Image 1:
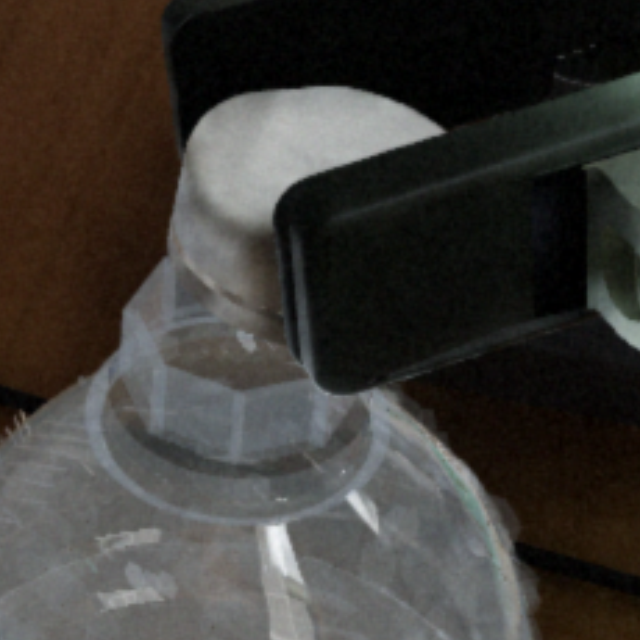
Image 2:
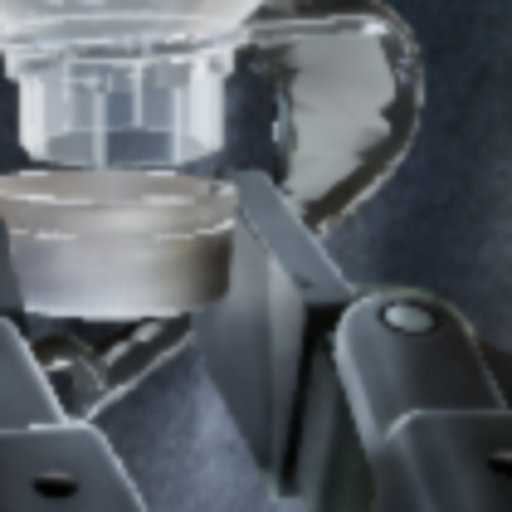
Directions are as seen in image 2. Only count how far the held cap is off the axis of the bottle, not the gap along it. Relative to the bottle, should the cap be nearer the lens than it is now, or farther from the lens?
Farther

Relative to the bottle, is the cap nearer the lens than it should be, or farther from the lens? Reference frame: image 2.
Nearer

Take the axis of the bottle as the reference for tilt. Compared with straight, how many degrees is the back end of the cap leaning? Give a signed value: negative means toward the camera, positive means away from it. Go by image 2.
-6°

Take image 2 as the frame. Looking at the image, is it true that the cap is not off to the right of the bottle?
Yes
